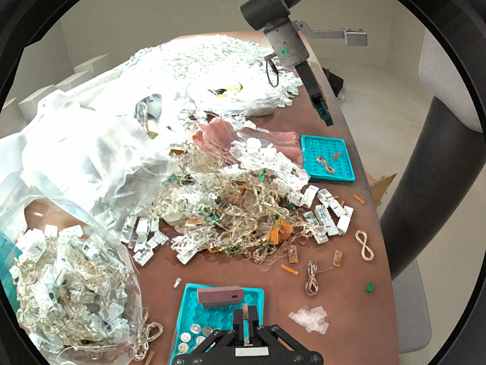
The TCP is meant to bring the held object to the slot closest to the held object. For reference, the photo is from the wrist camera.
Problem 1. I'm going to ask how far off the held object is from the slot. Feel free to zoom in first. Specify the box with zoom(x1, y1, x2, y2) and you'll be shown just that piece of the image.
zoom(190, 260, 290, 360)
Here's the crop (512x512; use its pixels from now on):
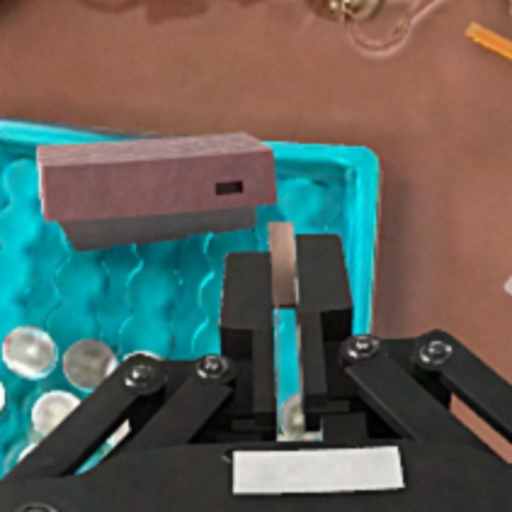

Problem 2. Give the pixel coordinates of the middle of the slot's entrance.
(229, 188)

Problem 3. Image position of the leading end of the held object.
(280, 225)

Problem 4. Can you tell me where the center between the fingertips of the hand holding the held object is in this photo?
(282, 263)

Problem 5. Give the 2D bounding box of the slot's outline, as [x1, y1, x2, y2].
[214, 180, 243, 195]

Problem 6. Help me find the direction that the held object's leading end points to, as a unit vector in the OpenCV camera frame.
[-0.02, -0.16, 0.99]

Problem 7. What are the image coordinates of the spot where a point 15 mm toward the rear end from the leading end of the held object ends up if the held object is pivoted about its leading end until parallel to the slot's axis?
(301, 242)

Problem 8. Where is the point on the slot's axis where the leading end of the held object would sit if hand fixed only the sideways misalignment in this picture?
(233, 192)

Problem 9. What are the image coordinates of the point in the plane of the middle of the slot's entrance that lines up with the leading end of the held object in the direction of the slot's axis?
(275, 220)

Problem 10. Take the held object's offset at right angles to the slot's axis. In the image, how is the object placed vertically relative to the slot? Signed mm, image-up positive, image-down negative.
-6 mm

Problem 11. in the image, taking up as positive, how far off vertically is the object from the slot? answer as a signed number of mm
-6 mm

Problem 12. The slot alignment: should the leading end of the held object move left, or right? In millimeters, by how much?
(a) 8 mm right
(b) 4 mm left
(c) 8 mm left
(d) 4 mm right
c

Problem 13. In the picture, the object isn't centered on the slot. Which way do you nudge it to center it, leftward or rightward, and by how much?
Leftward, 8 mm

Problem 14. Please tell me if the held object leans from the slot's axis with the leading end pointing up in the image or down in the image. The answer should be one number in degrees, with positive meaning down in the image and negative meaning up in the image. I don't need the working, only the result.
-27

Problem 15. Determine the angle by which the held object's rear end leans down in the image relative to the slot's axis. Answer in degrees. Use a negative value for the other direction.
27

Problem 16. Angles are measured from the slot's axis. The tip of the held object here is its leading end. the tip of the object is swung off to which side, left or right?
right

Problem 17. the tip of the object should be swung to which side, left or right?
left
